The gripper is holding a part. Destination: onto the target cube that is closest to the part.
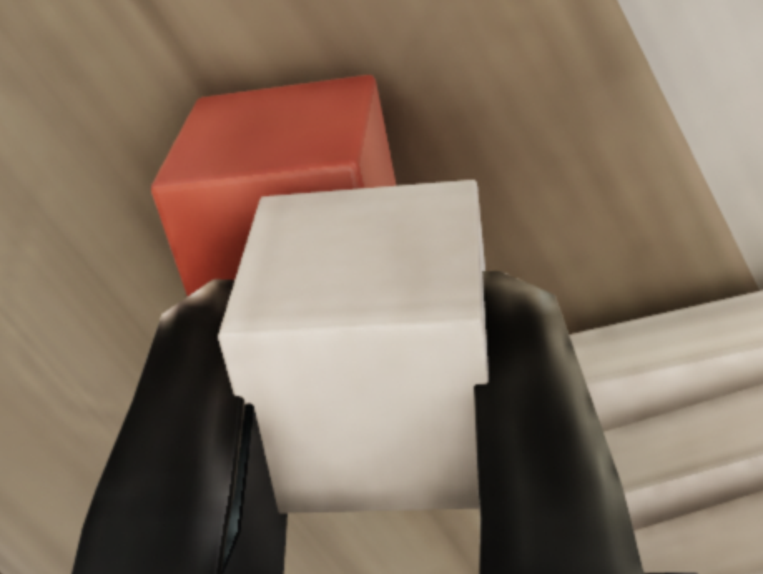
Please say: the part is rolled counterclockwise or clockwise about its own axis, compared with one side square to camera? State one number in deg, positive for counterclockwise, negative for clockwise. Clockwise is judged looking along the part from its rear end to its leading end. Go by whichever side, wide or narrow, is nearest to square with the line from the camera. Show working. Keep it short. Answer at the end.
Across its leading end, its midline runs from [279, 281] to [485, 268]
Square to the camera, that would run from [277, 264] to [484, 285]
So it's rolled about 12° counterclockwise
Final answer: 12
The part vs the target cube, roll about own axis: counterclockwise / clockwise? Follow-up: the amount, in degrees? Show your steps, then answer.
Across its leading end, its midline runs from [279, 281] to [485, 268]
Matched to the target cube, that would run from [280, 285] to [484, 264]
So it's rolled about 3° clockwise
Final answer: clockwise, 3°
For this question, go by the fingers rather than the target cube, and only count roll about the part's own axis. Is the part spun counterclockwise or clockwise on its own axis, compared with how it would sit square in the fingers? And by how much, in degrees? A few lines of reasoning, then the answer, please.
Across its leading end, its midline runs from [279, 281] to [485, 268]
Square in the fingers, that would run from [279, 280] to [485, 269]
So it's rolled about 1° counterclockwise
Final answer: counterclockwise, 1°
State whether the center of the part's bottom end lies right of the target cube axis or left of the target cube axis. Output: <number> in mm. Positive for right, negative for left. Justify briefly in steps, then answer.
Leading end at [380, 274], target cube at [274, 262]
Gap along the axis ≈ 0.6 mm
Pushed straight on, it lands at [380, 272]
Its miss has a component of 106.5 px right
Scale that way ≈ 7.22 px/mm
Offset = 106.5 / 7.22 = 14.8 mm
Final answer: 14.8
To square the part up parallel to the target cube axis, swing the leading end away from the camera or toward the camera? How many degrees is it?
0°
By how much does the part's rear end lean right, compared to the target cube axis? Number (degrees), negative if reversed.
1
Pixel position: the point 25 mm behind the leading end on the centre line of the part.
[367, 404]
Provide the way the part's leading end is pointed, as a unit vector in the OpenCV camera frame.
[0.10, -0.52, 0.85]
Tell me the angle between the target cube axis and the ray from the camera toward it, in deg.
37°
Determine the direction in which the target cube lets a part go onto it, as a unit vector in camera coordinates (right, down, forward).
[0.12, -0.52, 0.85]
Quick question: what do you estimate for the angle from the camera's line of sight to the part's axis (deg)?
37°
